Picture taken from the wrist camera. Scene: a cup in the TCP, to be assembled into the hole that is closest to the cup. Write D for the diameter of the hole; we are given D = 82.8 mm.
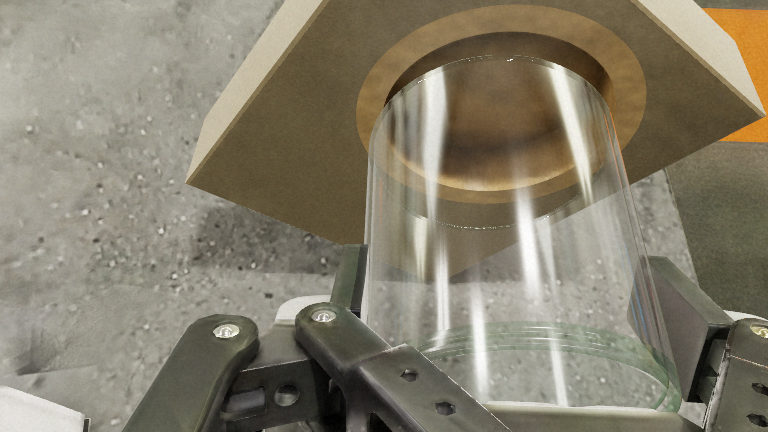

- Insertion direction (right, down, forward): [0.06, -0.84, 0.55]

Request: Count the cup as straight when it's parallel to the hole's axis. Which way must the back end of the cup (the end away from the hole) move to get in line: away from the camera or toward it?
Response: Away from the camera

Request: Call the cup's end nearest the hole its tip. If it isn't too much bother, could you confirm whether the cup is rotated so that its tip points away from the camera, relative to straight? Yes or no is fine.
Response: Yes
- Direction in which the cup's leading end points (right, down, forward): [0.05, -0.77, 0.63]

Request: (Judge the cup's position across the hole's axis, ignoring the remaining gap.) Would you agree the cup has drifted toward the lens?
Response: Yes
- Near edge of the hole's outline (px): [490, 32]

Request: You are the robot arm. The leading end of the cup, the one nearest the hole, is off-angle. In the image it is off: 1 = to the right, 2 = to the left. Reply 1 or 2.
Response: 2

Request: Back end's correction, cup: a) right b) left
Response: b
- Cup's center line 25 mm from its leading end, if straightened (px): [491, 215]
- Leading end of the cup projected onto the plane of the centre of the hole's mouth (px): [485, 115]
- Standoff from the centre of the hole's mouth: 18.1 mm
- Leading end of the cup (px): [487, 154]
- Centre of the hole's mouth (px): [495, 124]
